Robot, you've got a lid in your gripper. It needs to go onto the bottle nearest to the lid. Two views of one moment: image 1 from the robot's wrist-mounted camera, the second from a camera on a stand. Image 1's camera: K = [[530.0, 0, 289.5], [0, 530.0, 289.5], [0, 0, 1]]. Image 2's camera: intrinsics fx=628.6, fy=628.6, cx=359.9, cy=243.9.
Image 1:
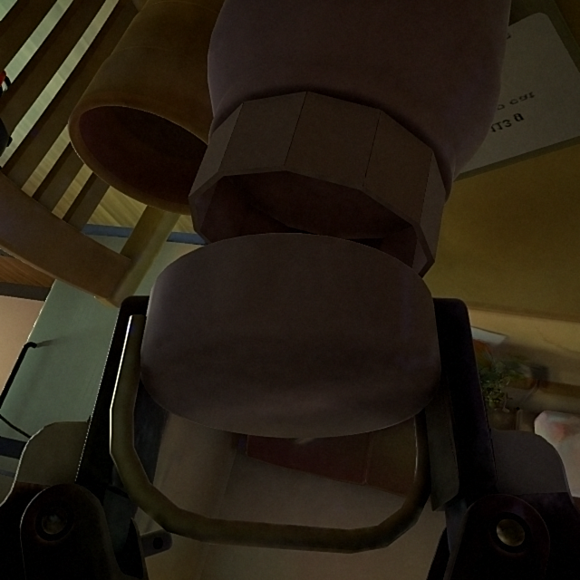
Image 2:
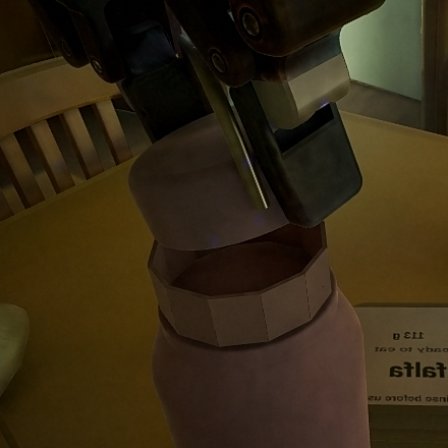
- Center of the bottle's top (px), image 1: (307, 245)
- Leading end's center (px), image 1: (291, 314)
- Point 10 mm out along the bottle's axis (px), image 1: (295, 286)
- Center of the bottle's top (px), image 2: (239, 242)
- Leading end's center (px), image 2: (251, 194)
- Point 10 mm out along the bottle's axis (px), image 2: (233, 213)
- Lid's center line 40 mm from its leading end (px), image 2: (196, 60)
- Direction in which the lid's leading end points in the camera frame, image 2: [0.28, 0.83, 0.48]
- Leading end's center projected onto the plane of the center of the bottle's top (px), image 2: (258, 233)
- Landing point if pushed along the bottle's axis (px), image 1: (305, 259)
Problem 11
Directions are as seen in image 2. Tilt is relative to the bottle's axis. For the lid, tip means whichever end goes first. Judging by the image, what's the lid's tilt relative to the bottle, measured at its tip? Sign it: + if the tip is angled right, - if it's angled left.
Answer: 12°
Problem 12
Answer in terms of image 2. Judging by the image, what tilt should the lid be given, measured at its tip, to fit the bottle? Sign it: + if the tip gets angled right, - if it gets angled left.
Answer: -12°
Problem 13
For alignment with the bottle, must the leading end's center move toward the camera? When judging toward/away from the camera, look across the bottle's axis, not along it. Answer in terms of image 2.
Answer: Yes
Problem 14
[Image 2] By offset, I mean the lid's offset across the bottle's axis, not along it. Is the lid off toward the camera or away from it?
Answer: away
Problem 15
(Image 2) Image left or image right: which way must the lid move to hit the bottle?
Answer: Image left
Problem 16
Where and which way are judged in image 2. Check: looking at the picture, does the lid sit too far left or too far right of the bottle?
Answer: Too far right
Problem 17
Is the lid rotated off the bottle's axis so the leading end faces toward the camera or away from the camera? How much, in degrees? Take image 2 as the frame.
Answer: Toward, 8°
